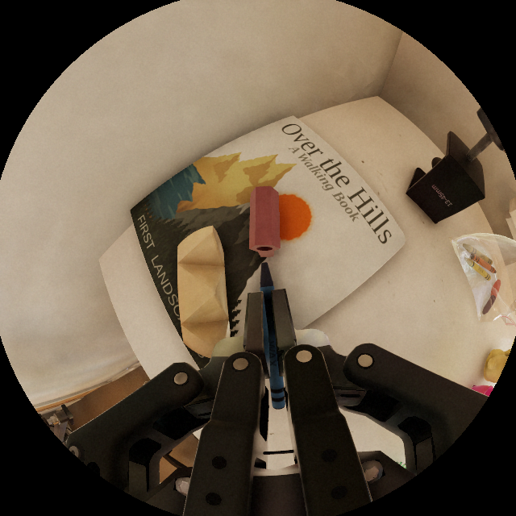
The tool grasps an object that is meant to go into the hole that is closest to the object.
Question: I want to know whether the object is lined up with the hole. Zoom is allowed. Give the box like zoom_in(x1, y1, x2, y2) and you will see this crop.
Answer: zoom_in(230, 210, 330, 310)
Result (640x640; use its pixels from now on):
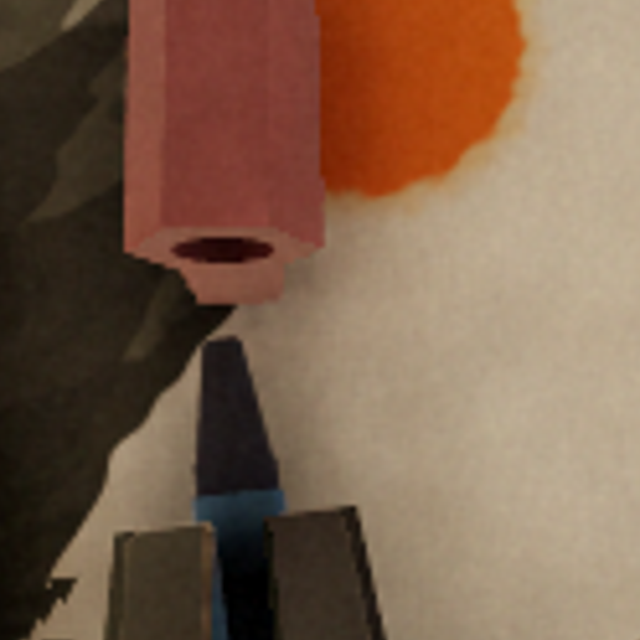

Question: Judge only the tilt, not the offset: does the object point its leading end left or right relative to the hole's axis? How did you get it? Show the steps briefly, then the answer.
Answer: Leading end at (221, 339)
20 mm back along its center line: (246, 578)
If it were straight, that would be at (220, 579)
The difference has a component of 26.8 px right
At about 12.2 px/mm, that's 26.8 / 12.2 = 2.2 mm
Its rear end leans asin(2.2 / 20) = 6° that way, so its leading end points left
Final answer: left

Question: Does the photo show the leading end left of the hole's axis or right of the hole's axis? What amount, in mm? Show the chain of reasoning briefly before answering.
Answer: Leading end at (221, 339), hole at (223, 250)
Gap along the axis ≈ 7.3 mm
Pushed straight in, it lands at (221, 255)
Its miss has a component of 1.7 px left
Scale that way ≈ 11.84 px/mm
Offset = 1.7 / 11.84 = 0.1 mm
Final answer: left, 0.1 mm
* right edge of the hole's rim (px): (275, 250)
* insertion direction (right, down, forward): [0.01, -0.98, 0.20]
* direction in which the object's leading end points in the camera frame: [-0.10, -0.98, 0.19]
